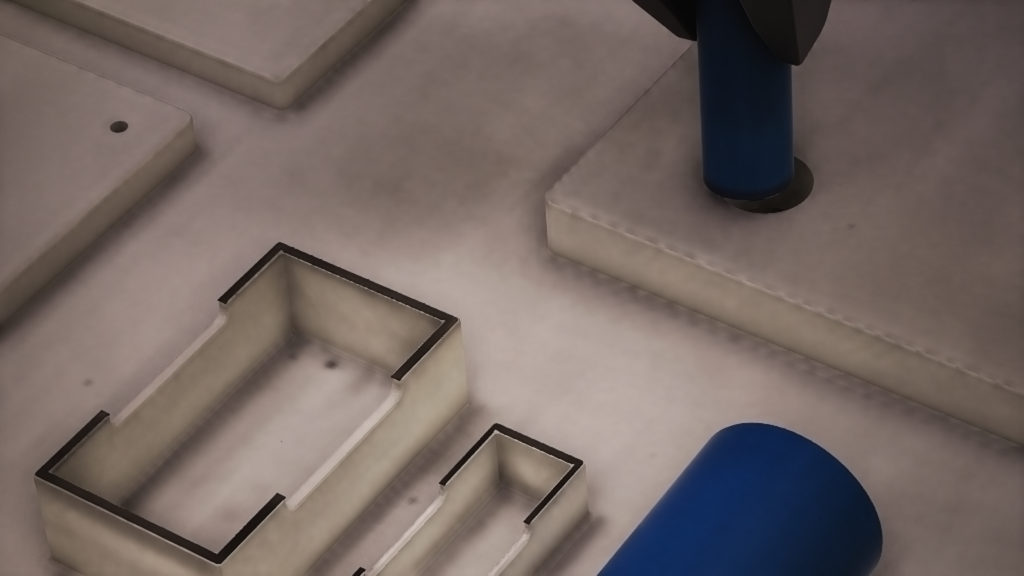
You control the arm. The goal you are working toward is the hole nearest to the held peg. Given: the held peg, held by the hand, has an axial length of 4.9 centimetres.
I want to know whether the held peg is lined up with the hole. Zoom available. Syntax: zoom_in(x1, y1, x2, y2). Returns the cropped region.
zoom_in(550, 0, 870, 320)
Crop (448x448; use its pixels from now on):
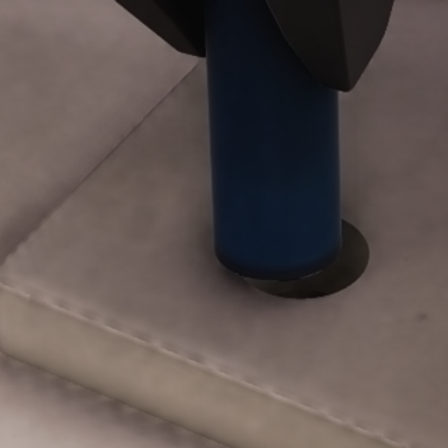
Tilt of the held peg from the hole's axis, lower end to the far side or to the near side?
near side
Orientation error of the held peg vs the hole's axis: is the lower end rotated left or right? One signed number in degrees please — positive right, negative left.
1
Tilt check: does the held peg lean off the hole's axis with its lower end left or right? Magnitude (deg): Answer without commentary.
right, 1 degree
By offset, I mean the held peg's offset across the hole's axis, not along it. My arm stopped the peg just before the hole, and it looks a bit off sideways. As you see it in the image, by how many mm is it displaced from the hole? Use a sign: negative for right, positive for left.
+3 mm
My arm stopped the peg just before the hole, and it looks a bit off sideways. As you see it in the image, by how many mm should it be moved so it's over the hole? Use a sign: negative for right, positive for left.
-3 mm
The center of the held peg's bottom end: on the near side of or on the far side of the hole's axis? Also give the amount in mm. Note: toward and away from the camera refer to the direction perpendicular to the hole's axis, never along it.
near side, 1 mm
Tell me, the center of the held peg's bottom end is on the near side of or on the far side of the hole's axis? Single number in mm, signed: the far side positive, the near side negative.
-1
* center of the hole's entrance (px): (301, 253)
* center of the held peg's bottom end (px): (278, 249)
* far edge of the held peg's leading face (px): (277, 215)
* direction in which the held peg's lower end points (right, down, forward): [0.07, 0.82, 0.56]
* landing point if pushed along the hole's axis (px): (278, 261)
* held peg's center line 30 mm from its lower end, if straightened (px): (274, 61)
